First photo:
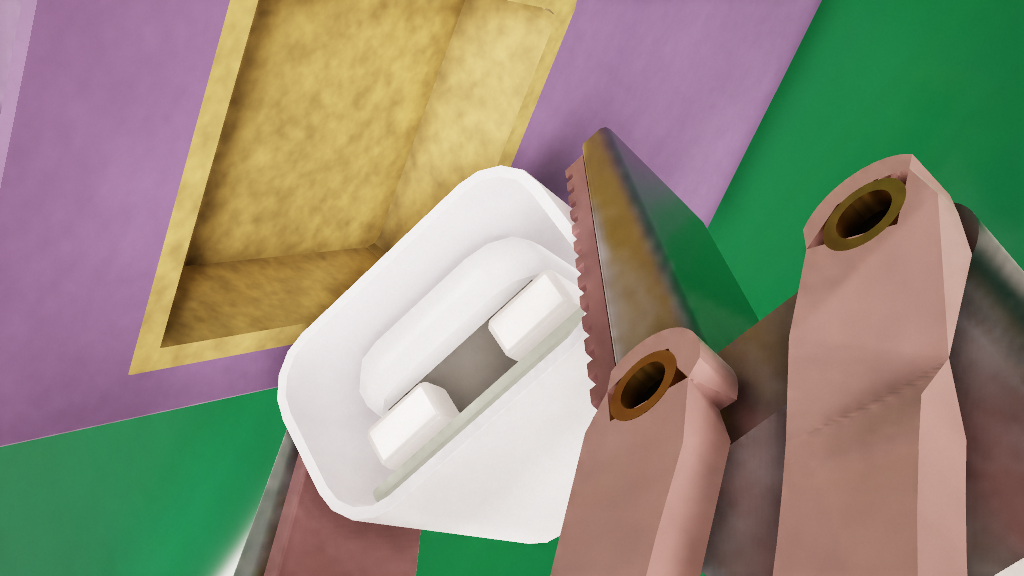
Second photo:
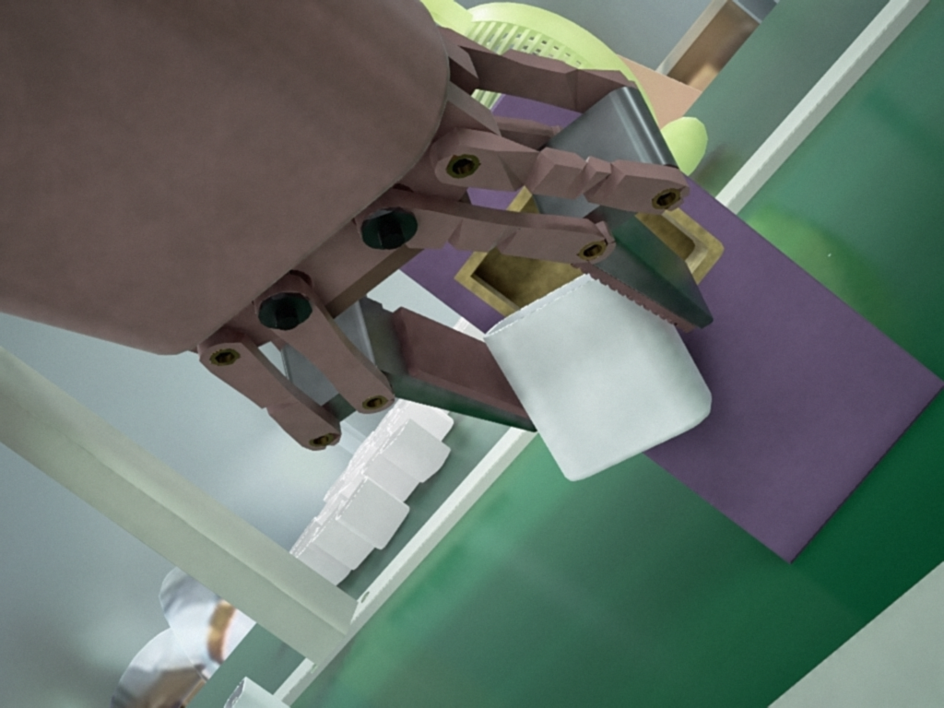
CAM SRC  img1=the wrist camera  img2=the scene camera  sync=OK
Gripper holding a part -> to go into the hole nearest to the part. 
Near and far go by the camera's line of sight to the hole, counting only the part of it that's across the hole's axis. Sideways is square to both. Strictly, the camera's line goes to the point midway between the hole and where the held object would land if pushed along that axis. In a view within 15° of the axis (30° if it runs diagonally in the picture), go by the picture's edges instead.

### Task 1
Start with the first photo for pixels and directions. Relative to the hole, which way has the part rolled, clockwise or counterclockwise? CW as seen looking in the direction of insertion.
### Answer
Clockwise

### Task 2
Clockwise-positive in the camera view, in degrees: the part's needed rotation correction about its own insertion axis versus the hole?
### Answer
-21.8°

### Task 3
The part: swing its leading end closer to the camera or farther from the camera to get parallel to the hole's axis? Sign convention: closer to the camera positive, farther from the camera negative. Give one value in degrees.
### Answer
+3.4

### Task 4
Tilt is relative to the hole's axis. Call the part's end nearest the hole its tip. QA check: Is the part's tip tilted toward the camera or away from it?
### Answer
The tip is tilted 3.4° away from the camera.

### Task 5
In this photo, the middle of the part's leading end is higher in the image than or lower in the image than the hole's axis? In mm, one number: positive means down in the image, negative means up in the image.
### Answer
+7.3

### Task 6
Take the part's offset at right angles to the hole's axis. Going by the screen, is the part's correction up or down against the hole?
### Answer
The correction is up on the screen.

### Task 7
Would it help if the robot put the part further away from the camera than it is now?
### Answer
No

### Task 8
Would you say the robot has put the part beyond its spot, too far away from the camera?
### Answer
Yes

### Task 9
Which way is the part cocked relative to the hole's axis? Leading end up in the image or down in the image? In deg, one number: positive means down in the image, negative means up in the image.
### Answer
-15.5

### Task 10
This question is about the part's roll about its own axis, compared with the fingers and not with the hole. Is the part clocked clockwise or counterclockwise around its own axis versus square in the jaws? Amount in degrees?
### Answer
6.2° clockwise
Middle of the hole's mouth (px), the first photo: (375, 164)
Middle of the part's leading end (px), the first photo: (471, 307)
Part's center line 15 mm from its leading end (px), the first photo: (523, 386)
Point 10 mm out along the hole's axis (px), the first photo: (426, 203)
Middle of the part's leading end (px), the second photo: (606, 354)
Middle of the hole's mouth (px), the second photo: (591, 262)
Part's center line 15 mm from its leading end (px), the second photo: (598, 368)
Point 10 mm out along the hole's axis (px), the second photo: (595, 265)
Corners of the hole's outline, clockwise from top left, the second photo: (575, 139), (712, 248), (606, 379), (470, 276)
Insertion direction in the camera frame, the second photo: [-0.01, -0.19, 0.98]
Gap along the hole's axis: 10.2 mm
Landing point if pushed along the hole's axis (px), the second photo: (601, 347)
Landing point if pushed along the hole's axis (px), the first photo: (424, 270)

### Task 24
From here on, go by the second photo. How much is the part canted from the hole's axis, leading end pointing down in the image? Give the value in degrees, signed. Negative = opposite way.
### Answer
-3.6

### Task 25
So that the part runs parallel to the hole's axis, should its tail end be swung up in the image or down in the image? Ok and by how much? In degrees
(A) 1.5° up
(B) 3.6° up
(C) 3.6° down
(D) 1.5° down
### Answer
B
